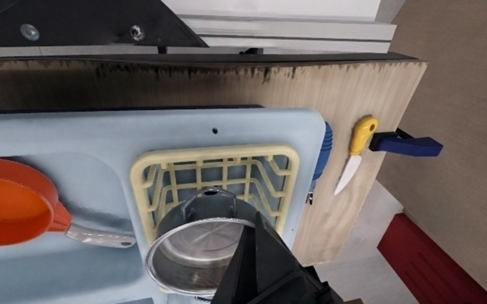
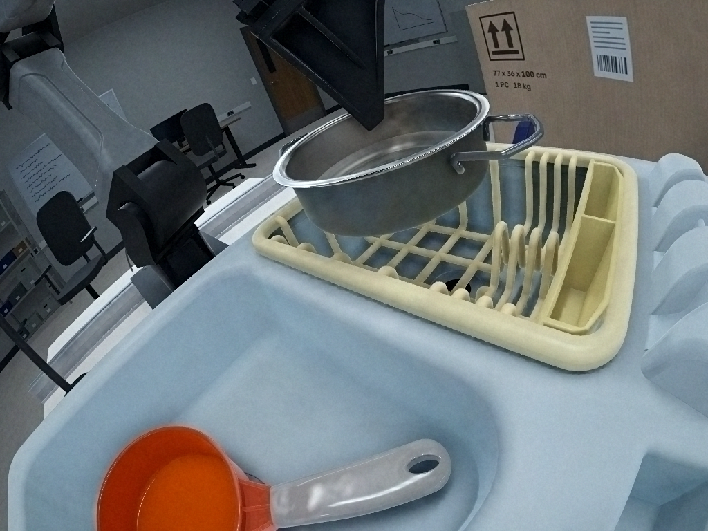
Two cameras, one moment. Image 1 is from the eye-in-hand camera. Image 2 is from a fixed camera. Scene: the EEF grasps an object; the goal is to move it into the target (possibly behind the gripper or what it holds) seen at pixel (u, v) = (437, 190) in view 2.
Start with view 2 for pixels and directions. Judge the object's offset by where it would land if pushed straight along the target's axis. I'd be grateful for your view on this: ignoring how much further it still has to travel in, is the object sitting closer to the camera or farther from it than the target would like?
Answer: farther

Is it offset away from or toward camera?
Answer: Away

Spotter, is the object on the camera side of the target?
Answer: No

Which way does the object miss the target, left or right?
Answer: left

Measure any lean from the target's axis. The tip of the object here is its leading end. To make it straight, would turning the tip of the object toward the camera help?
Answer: Yes

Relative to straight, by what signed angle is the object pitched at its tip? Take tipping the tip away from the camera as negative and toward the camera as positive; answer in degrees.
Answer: -3°

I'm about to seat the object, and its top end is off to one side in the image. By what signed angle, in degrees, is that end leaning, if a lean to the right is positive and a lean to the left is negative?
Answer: -2°

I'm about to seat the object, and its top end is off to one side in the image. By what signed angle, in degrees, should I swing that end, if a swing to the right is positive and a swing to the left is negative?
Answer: 2°
